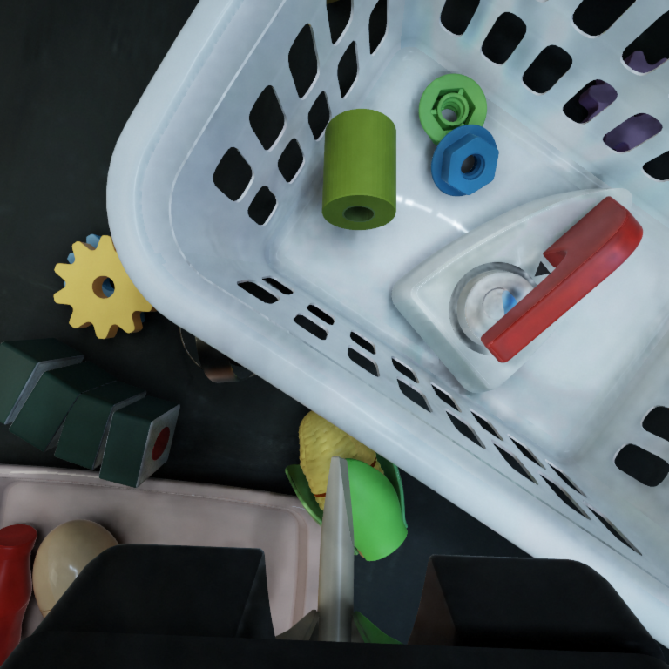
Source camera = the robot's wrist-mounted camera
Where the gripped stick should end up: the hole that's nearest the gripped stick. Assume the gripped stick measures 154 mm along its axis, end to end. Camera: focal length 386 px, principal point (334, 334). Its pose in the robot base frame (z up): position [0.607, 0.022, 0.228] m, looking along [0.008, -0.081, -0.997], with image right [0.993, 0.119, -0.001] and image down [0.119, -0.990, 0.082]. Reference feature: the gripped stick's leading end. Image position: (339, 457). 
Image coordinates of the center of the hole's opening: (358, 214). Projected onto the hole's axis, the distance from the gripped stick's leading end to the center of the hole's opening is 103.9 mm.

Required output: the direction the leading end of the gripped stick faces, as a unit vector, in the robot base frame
[-0.07, 0.89, -0.45]
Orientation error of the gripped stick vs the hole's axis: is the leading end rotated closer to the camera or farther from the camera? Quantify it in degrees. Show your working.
If it were straight, the gripped stick would be seen about 98° from end-on
It's seen about 85° from end-on
Its rear end leans 98 - 85 = 13° closer to the camera, so its leading end points farther from the camera
Answer: 13° farther
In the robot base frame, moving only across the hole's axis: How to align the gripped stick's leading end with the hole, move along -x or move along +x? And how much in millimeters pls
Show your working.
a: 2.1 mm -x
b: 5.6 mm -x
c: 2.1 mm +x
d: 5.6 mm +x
Move right ≈ 5.6 mm, along [0.99, 0.10, 0.04]
Move farther from the camera ≈ 0.1 mm, along [0.06, -0.25, -0.97]
x: 5.6 × 0.99 + 0.1 × 0.06 = 5.6 mm
Answer: d
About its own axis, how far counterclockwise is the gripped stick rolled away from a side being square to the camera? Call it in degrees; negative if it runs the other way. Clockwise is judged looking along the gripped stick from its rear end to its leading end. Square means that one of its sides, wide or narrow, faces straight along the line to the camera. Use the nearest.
+15
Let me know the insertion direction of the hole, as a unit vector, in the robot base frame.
[-0.09, 0.96, -0.25]
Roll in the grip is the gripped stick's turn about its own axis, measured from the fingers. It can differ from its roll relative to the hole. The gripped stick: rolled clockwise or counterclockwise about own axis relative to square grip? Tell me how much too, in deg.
15° counterclockwise
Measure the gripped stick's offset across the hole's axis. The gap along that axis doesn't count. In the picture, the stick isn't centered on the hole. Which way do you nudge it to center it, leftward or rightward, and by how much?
Rightward, 5.6 mm
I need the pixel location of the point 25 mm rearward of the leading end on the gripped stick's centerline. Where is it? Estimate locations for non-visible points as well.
(337, 528)
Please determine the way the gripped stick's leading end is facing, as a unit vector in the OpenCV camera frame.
[0.03, -0.92, 0.38]
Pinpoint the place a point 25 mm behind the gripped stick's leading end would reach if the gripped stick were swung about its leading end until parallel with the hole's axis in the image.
(337, 525)
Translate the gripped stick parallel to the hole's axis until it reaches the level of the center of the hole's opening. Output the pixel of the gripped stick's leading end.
(346, 214)
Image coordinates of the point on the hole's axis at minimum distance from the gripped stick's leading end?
(353, 458)
